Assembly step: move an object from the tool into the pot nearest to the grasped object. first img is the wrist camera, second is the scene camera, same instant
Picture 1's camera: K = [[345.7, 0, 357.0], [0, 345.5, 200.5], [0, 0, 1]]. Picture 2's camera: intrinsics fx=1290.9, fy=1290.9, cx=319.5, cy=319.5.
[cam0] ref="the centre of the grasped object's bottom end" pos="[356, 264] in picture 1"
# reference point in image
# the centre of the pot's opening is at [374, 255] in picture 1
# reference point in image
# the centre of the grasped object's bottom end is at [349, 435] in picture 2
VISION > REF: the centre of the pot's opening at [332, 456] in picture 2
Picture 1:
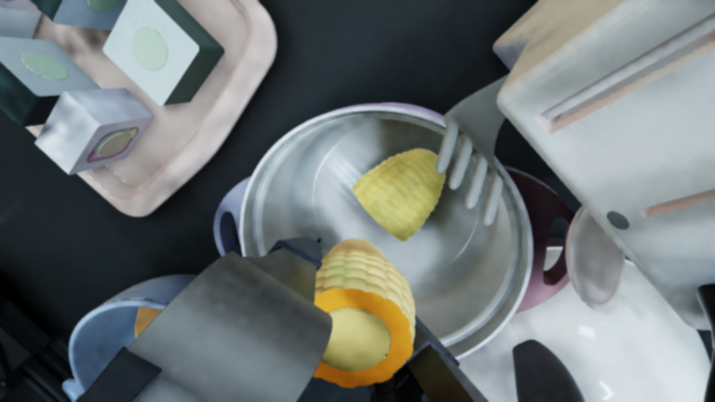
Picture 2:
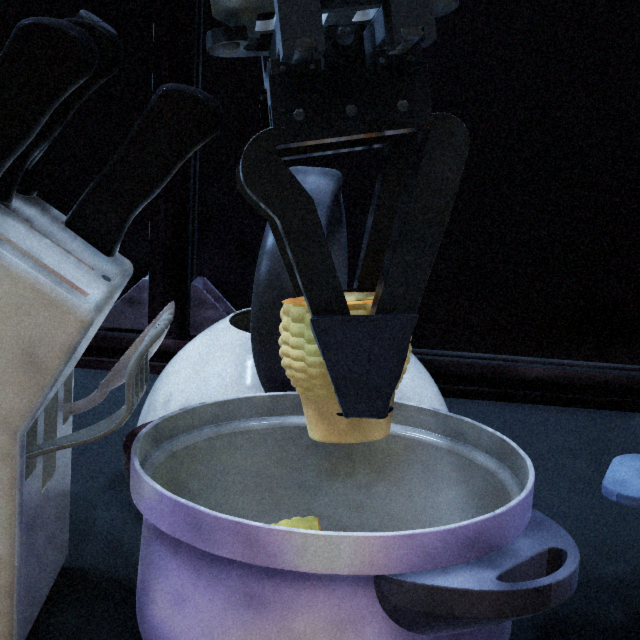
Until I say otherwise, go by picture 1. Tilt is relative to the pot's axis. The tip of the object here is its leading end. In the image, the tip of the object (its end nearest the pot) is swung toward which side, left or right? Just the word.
left

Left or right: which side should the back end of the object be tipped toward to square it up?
Left

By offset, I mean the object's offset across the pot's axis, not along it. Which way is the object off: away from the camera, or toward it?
away

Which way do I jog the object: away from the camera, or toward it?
toward

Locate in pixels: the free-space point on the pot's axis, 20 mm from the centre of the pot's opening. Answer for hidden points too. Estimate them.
[366, 285]

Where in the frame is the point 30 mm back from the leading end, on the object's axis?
[352, 320]

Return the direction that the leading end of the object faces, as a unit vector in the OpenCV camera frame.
[0.03, -0.37, 0.93]

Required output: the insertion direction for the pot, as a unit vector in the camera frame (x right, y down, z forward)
[0.19, -0.35, 0.92]

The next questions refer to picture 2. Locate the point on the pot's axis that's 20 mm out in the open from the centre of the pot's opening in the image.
[336, 387]

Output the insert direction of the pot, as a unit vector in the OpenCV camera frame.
[-0.05, 0.97, 0.23]

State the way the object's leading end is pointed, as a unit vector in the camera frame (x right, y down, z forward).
[0.05, 0.99, 0.11]

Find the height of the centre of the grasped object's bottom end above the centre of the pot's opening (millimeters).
8 mm

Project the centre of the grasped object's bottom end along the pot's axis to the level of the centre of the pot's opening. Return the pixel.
[348, 461]

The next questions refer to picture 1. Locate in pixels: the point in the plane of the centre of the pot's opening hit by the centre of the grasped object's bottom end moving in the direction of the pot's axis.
[359, 254]

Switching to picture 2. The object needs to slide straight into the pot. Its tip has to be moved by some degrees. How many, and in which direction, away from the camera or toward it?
7 degrees, away from the camera.
